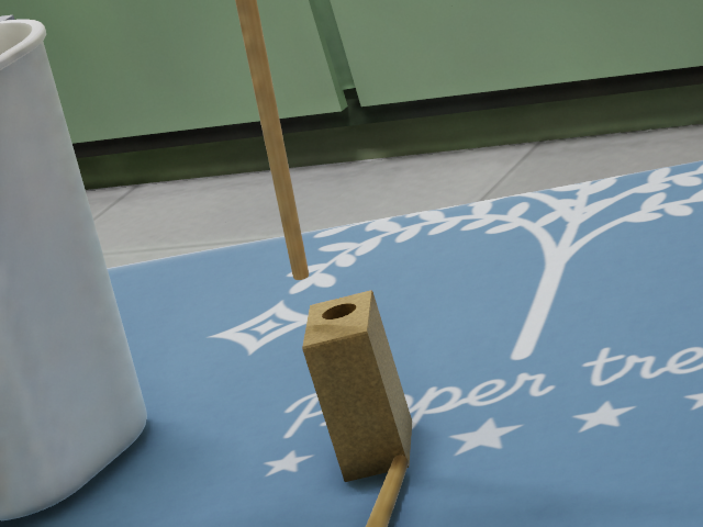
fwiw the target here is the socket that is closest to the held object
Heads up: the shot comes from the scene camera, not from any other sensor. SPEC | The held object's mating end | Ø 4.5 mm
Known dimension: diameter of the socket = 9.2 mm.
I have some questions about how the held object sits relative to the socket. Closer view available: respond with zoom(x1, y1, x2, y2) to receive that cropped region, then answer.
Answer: zoom(170, 130, 420, 380)
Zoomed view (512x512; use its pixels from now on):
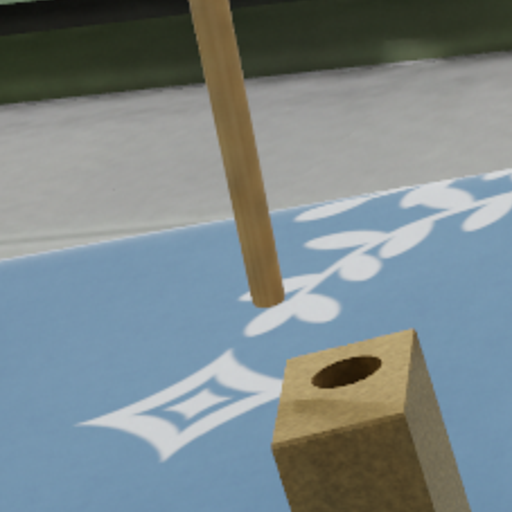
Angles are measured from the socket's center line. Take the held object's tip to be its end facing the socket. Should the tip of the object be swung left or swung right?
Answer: It should be swung right.
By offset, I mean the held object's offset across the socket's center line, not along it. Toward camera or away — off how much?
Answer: 3.0 mm toward the camera.
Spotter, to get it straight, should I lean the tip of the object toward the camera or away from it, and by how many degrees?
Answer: Away from the camera, 3°
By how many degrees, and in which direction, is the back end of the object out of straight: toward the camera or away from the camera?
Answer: 3°, away from the camera
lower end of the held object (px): (269, 304)
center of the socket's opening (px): (346, 372)
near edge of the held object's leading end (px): (271, 308)
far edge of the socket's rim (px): (342, 359)
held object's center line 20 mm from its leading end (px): (239, 151)
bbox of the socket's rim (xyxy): [311, 355, 382, 388]
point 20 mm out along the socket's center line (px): (301, 228)
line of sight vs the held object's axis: 73°
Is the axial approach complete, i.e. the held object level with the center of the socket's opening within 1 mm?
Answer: no
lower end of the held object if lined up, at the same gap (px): (318, 280)
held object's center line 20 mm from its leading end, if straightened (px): (223, 157)
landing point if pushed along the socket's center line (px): (298, 395)
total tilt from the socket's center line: 7°
